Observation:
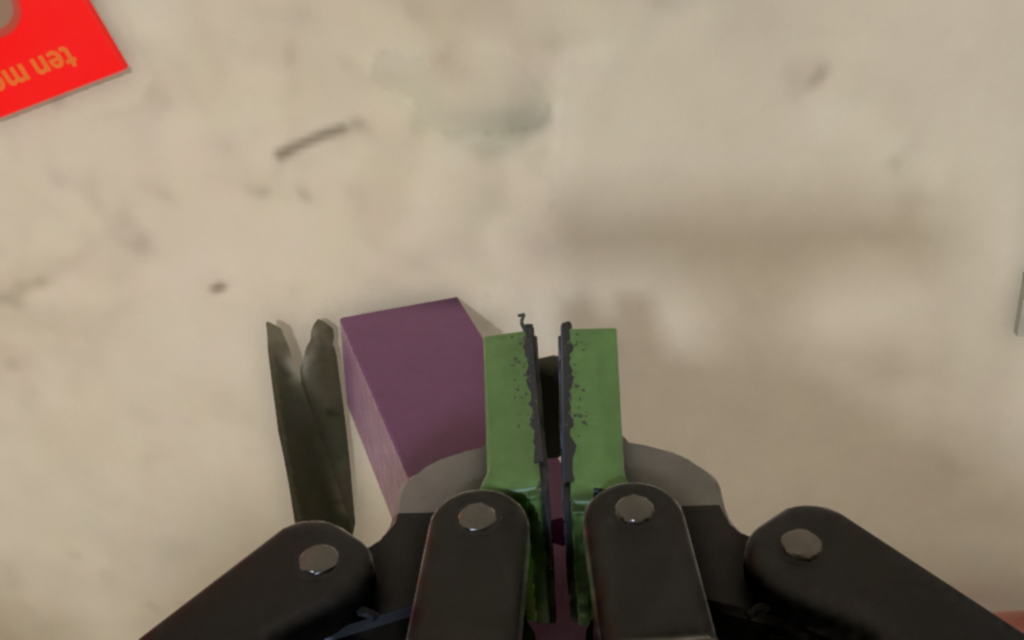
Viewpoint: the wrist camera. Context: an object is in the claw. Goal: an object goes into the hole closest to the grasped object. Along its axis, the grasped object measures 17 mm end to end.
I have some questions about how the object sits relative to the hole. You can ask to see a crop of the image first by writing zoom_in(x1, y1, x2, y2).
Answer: zoom_in(390, 300, 710, 620)
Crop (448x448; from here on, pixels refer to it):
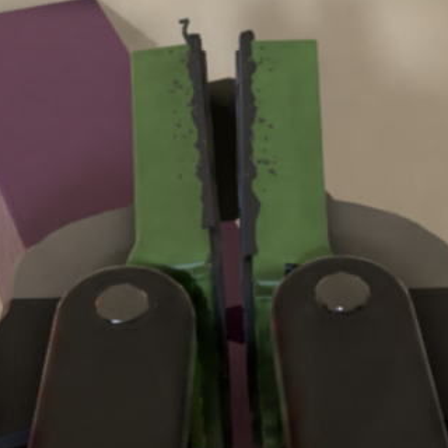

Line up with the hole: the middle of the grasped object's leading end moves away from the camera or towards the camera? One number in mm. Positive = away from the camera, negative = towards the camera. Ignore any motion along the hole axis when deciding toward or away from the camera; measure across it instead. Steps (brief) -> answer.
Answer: Leading end at (224, 214), hole at (241, 323)
Gap along the axis ≈ 15.7 mm
Pushed straight in, it lands at (219, 312)
Its miss has a component of 9.9 px away from the camera
Scale that way ≈ 5.82 px/mm
Offset = 9.9 / 5.82 = 1.7 mm
Answer: -1.7

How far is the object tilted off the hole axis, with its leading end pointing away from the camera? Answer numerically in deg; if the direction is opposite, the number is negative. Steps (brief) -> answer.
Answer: If it were straight, the object would be seen about 50° from end-on
It's seen about 57° from end-on
Its tail end leans 57 - 50 = 7° away from the camera, so its leading end points towards the camera
Answer: -7

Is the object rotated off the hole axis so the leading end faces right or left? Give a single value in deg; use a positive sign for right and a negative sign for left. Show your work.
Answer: Leading end at (224, 214)
10 mm back along its center line: (227, 140)
If it were straight, that would be at (227, 146)
The difference has a component of 0.7 px left
At about 8.81 px/mm, that's 0.7 / 8.81 = 0.1 mm
Its tail end leans asin(0.1 / 10) = 1° that way, so its leading end points right
Answer: 1

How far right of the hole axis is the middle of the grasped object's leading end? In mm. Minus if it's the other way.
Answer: -2.8

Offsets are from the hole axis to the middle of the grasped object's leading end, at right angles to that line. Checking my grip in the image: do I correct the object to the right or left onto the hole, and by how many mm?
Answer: Right, 2.8 mm
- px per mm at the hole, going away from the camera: 5.9
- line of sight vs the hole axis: 45 degrees
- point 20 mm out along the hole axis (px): (249, 196)
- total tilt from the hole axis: 7 degrees
